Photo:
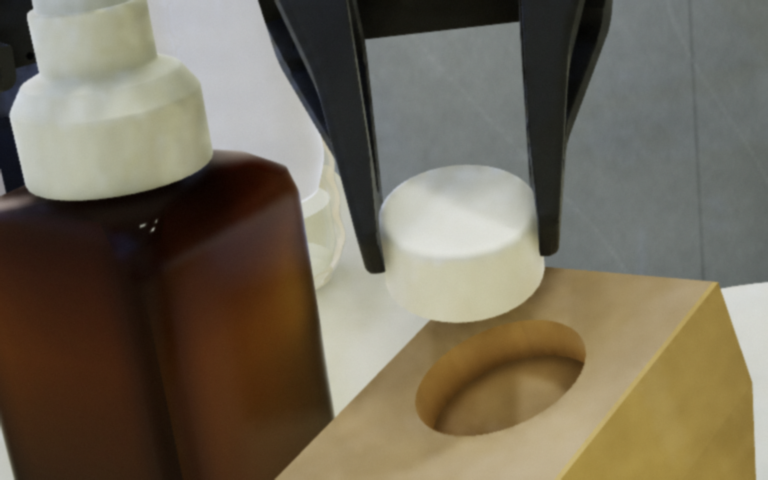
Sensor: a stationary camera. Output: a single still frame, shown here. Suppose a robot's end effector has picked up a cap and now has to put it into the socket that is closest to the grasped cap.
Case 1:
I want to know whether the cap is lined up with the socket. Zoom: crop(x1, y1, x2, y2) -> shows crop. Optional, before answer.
crop(350, 80, 750, 480)
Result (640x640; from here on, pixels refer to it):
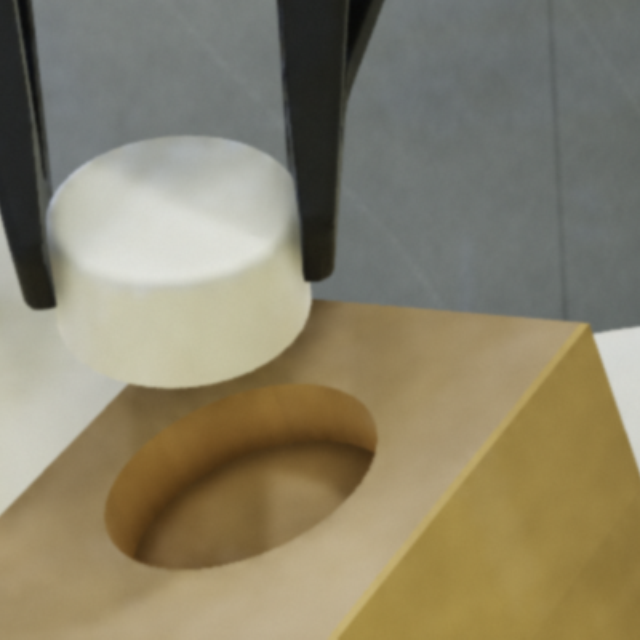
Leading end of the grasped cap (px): [183, 305]
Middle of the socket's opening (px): [238, 472]
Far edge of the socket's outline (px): [208, 404]
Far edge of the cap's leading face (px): [156, 232]
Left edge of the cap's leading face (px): [59, 334]
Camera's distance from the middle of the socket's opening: 25.5 cm
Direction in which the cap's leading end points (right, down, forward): [0.12, 0.79, 0.60]
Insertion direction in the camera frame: [0.38, 0.82, 0.43]
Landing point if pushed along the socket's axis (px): [233, 419]

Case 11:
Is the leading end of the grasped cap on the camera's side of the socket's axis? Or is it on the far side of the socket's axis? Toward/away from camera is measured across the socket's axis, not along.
Far side

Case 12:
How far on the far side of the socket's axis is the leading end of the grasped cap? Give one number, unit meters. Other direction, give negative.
0.0113

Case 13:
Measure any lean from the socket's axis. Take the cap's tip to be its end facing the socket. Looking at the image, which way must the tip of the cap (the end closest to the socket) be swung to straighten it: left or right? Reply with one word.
right

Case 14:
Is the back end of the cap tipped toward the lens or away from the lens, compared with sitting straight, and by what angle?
Toward the lens, 11.8°

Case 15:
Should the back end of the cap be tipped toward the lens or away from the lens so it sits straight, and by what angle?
Away from the lens, 11.8°
